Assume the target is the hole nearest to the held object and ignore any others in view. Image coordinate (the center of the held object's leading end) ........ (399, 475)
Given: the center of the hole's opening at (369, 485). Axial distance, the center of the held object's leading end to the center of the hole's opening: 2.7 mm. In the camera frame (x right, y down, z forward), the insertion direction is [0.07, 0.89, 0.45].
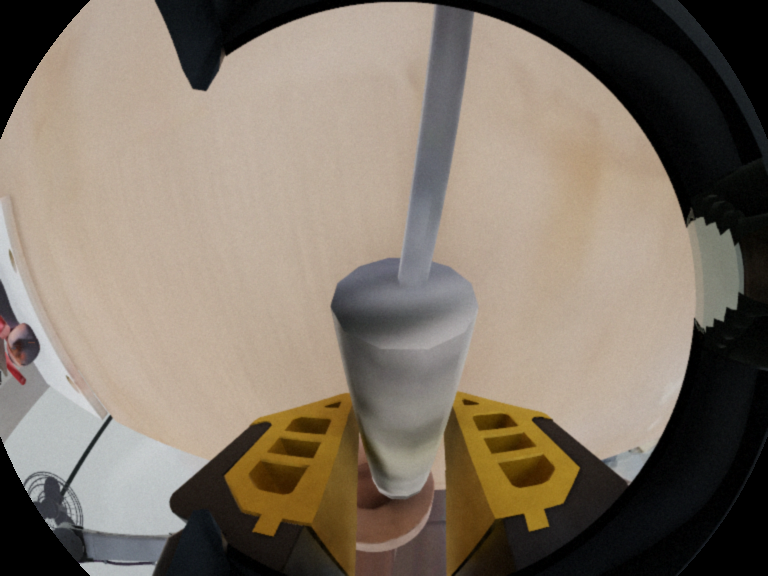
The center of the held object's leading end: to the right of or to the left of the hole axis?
right
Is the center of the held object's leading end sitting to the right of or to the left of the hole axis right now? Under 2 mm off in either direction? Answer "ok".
right
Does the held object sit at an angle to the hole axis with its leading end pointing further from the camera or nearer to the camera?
further
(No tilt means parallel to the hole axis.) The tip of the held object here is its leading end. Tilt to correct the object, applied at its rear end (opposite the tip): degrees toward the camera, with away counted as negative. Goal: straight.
-10°
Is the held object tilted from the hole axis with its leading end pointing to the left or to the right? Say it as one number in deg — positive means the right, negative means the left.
-1
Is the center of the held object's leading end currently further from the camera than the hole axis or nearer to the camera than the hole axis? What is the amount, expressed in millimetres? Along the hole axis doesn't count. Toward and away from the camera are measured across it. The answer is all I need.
further, 2.1 mm
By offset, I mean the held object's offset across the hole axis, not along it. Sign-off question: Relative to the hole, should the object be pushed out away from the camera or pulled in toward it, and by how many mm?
In toward the camera, 2.1 mm
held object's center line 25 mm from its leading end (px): (401, 460)
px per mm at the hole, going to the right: 2.0
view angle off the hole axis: 24°
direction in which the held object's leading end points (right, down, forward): [0.02, 0.80, 0.60]
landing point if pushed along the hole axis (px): (400, 477)
